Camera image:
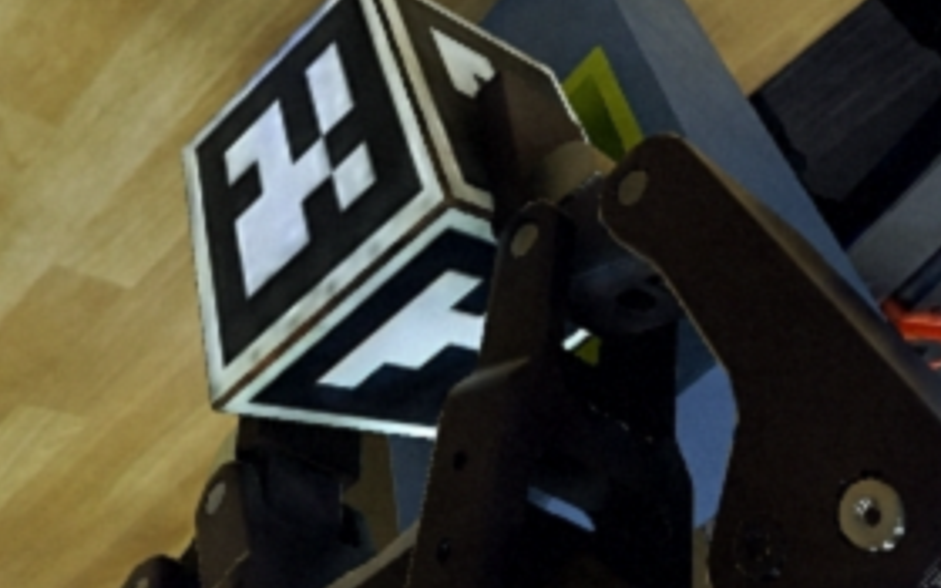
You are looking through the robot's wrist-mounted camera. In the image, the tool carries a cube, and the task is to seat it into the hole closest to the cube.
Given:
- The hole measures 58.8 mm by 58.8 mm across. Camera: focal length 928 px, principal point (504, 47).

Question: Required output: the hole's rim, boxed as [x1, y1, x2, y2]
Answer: [447, 71, 675, 428]
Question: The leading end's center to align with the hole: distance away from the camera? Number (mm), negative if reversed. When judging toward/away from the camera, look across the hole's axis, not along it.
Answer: 9
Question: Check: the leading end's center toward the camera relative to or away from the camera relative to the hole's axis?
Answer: toward
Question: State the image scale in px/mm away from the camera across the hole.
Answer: 2.7
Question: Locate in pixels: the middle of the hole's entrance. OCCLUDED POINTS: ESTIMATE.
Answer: (543, 240)
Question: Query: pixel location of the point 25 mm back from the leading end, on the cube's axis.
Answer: (421, 216)
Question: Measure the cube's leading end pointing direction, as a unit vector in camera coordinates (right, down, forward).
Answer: [0.64, 0.37, 0.67]
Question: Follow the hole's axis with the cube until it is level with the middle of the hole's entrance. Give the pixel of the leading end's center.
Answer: (560, 266)
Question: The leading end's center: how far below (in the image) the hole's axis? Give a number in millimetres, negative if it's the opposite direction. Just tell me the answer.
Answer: 4
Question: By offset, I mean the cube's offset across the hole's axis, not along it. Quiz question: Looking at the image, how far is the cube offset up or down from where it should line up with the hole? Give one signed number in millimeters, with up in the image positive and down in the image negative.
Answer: -4 mm
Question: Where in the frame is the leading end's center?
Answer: (504, 246)
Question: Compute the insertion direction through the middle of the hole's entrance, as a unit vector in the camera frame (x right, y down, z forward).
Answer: [0.77, 0.39, 0.51]
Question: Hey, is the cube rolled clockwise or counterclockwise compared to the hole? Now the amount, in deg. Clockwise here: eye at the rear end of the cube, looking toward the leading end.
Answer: 0°
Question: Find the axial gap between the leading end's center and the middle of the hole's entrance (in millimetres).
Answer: 16
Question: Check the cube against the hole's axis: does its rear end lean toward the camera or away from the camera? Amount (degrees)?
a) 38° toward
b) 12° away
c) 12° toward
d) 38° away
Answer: c
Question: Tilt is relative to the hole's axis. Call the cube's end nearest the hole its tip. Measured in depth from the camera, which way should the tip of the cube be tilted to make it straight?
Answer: Toward the camera
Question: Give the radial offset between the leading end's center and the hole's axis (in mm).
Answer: 10
